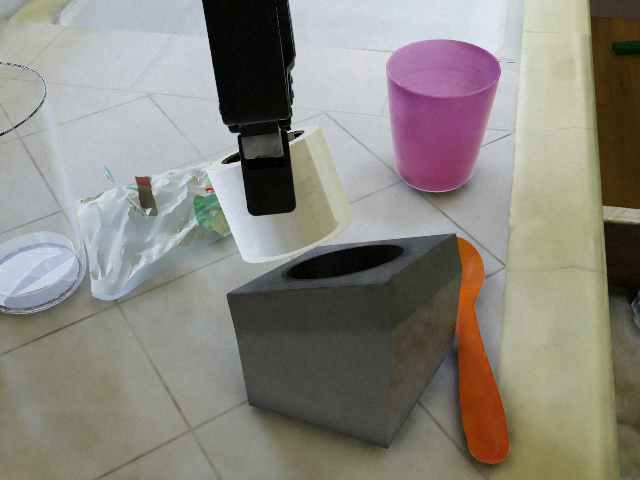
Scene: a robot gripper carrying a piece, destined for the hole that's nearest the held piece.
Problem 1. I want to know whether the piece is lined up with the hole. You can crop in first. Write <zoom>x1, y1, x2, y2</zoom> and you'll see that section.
<zoom>130, 90, 440, 400</zoom>
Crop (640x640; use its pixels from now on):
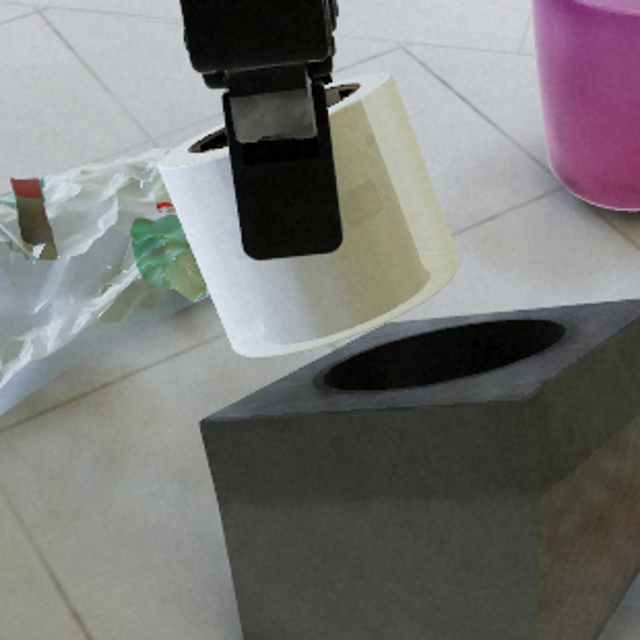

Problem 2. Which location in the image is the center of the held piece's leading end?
(347, 304)

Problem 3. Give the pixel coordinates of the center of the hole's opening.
(444, 353)

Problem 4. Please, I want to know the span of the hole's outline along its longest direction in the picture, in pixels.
247 px

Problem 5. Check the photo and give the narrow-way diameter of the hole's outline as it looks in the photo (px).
51 px

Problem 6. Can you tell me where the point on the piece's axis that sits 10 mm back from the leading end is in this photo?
(332, 266)

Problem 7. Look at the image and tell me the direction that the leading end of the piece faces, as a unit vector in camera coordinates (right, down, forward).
[0.34, 0.90, 0.27]

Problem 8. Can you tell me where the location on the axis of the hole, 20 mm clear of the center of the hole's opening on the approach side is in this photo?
(427, 273)

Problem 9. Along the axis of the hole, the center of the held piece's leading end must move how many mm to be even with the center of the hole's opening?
16.6 mm

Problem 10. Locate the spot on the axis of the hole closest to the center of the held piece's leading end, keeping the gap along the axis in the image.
(430, 286)

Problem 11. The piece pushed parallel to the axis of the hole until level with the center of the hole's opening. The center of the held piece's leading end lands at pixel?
(361, 370)

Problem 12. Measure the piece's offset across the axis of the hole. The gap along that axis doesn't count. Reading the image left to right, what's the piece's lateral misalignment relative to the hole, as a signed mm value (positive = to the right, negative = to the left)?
-20.4 mm

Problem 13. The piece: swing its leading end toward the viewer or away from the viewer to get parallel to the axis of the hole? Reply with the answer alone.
toward

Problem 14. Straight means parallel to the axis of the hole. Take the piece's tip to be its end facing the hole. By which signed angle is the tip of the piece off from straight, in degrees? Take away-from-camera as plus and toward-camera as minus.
+5.6°
